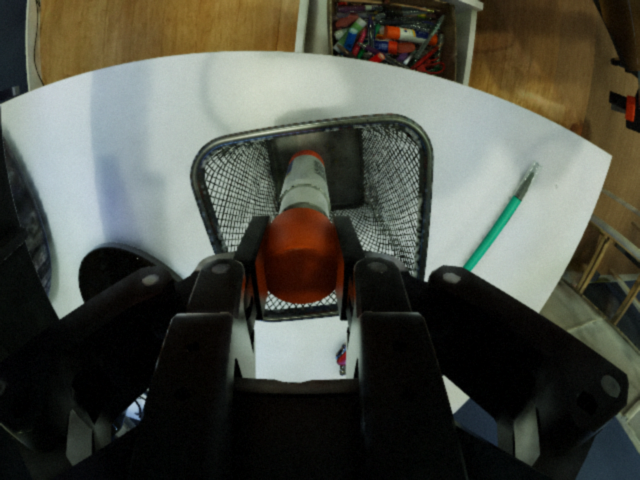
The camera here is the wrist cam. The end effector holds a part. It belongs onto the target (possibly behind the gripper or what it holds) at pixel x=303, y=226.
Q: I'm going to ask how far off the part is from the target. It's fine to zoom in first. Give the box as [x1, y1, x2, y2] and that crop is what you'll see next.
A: [240, 190, 390, 340]
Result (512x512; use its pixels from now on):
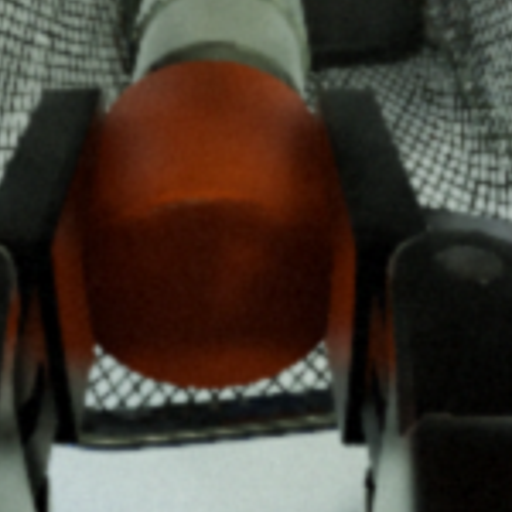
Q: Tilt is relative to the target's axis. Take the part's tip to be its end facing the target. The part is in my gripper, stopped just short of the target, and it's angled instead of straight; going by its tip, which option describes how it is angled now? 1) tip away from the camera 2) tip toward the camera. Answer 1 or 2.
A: 2
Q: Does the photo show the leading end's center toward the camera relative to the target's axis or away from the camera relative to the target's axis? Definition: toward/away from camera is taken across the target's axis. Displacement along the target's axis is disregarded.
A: Toward
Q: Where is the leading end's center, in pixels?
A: x=209, y=158
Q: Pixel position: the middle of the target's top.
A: x=216, y=124
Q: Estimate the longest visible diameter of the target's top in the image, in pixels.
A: 182 px
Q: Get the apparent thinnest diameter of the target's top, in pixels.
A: 158 px
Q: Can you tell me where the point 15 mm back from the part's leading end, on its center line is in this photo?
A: x=208, y=239
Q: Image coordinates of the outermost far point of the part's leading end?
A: x=205, y=246
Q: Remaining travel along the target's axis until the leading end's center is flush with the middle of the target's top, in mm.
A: 11.8 mm
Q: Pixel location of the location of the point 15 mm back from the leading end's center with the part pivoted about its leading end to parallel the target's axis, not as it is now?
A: x=205, y=229
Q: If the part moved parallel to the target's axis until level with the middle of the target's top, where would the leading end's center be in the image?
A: x=212, y=113
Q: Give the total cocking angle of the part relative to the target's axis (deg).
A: 5°
